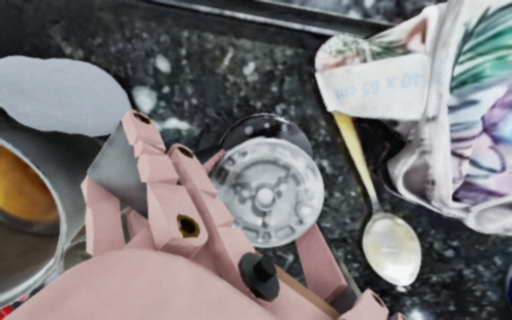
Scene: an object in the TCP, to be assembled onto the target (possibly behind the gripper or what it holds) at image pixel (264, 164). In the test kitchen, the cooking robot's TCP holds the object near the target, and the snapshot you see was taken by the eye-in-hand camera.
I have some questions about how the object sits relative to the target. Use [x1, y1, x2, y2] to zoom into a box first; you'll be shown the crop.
[160, 70, 370, 280]
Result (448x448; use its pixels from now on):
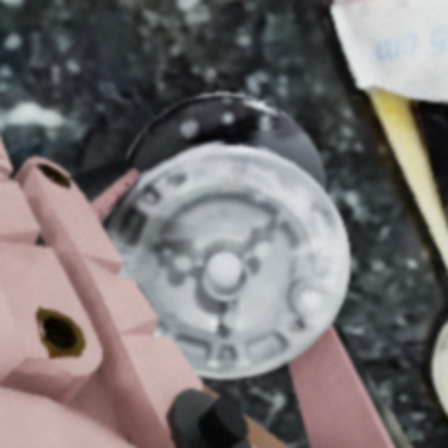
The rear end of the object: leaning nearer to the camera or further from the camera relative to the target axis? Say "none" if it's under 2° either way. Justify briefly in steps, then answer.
Leading end at (223, 255)
10 mm back along its center line: (224, 267)
If it were straight, that would be at (224, 269)
The difference has a component of 2.0 px nearer to the camera
At about 2.88 px/mm, that's 2.0 / 2.88 = 0.7 mm
Its rear end leans asin(0.7 / 10) = 4° that way, so its leading end points further from the camera
So: nearer
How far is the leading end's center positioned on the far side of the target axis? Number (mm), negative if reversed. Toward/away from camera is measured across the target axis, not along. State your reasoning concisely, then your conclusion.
Leading end at (223, 255), target at (222, 200)
Gap along the axis ≈ 4.6 mm
Pushed straight on, it lands at (223, 250)
Its miss has a component of 49.6 px further from the camera
Scale that way ≈ 2.74 px/mm
Offset = 49.6 / 2.74 = 18.1 mm
So: 18.1
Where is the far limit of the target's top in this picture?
(226, 292)
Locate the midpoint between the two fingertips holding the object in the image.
(216, 257)
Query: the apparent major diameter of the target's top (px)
206
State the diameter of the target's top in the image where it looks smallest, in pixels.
195
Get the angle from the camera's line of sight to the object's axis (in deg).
21
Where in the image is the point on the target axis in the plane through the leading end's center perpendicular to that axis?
(222, 205)
